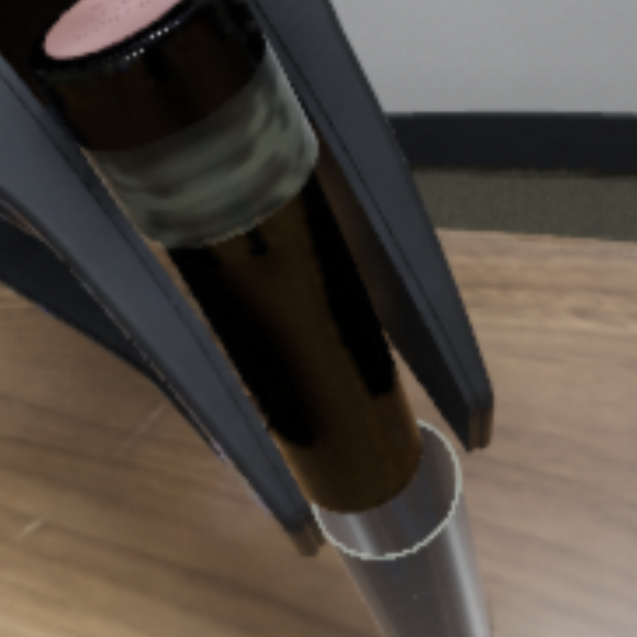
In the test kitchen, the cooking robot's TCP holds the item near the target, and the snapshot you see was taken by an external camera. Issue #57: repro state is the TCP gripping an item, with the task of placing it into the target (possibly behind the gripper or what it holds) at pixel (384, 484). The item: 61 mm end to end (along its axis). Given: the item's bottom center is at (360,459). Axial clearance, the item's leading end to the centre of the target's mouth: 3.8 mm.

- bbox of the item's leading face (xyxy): [298, 406, 423, 516]
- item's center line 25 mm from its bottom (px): (290,308)
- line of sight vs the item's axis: 41 degrees
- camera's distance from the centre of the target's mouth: 11.4 cm
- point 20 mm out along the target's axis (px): (347,396)
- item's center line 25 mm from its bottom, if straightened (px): (302,337)
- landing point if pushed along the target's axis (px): (366,473)
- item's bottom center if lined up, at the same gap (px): (378,469)
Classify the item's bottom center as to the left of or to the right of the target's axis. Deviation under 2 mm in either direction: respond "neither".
neither
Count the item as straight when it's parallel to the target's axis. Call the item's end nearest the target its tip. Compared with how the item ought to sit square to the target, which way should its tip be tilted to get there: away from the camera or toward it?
Away from the camera
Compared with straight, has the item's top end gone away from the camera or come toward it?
Away
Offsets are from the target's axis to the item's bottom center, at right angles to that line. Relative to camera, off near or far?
Far
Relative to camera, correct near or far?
Near
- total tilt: 10 degrees
